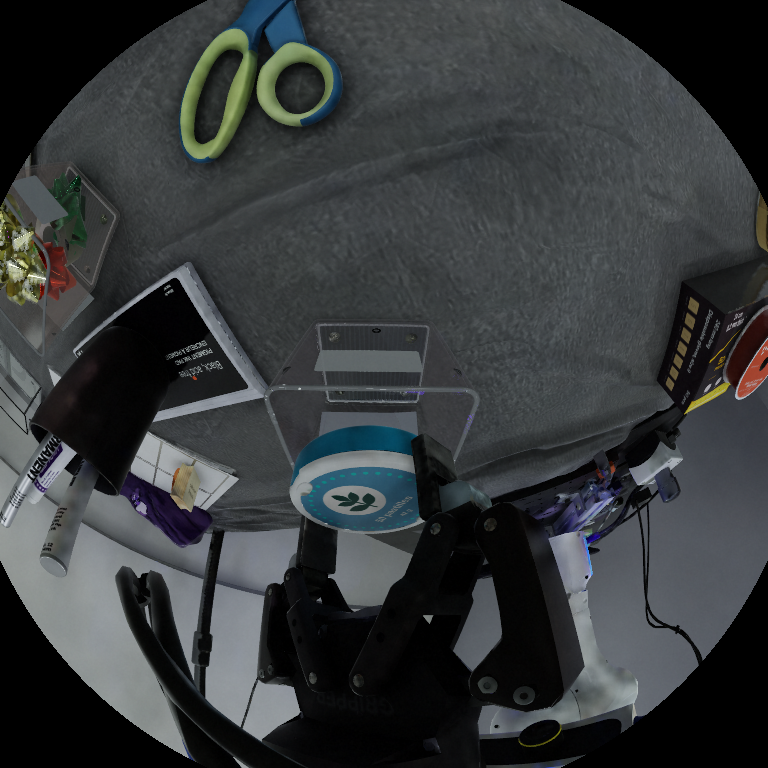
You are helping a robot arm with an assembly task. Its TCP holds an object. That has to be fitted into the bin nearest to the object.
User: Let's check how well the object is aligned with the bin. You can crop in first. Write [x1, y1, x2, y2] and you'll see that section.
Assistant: [130, 180, 540, 590]
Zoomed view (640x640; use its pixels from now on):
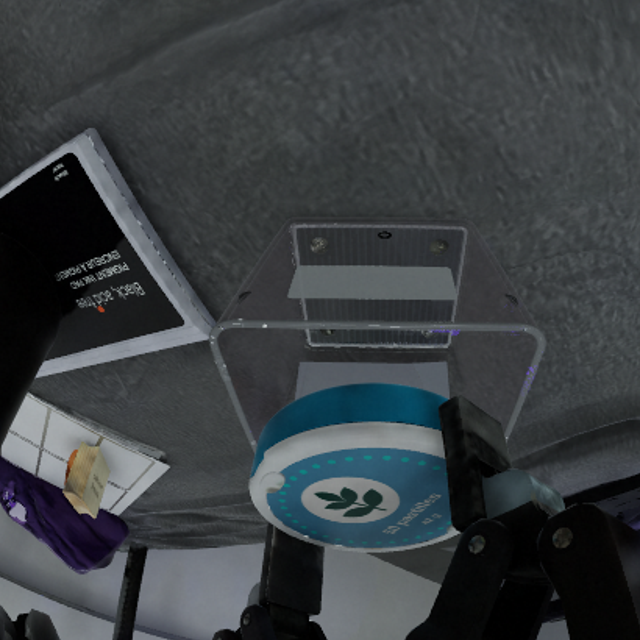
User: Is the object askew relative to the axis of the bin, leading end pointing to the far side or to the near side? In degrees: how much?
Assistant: Far side, 5 deg
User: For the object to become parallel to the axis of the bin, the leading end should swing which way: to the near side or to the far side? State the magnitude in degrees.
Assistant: Near side, 5 deg
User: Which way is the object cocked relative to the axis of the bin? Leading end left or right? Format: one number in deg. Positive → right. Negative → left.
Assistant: -1
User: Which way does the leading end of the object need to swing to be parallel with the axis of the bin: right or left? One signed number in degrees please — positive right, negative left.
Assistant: +1
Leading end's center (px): [373, 455]
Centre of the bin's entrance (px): [376, 426]
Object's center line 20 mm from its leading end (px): [373, 506]
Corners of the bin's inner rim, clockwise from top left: [209, 327], [545, 331], [485, 482], [270, 480]
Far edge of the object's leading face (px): [373, 506]
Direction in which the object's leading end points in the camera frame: [-0.04, -0.62, 0.78]
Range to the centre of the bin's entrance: 16.2 cm
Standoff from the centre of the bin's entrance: 12 mm
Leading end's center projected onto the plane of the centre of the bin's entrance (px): [373, 425]
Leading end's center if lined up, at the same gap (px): [376, 455]
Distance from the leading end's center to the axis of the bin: 1 mm
